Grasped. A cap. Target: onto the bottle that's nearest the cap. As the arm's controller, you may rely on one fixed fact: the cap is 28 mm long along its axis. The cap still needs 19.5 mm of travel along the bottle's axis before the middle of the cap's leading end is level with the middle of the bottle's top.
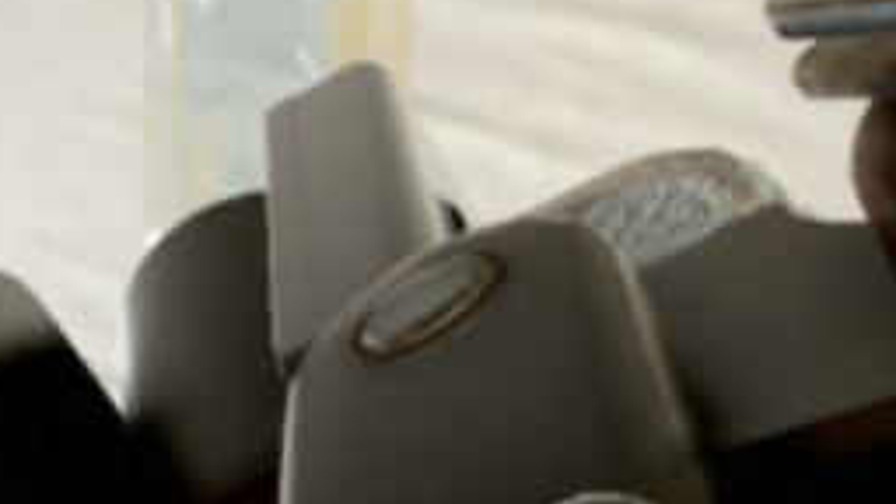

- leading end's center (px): (278, 331)
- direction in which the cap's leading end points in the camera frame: [-0.11, -0.53, 0.84]

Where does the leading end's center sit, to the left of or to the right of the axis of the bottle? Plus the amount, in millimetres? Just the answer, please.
2 mm left

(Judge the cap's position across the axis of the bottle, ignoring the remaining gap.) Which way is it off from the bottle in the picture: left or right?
Left

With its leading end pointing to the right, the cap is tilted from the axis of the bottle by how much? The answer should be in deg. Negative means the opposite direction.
-2
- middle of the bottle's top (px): (289, 227)
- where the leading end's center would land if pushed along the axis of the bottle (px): (259, 187)
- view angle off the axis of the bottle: 28 degrees
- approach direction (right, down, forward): [-0.08, -0.53, 0.84]

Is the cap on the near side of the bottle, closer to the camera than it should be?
Yes

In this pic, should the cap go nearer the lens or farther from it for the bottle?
Farther
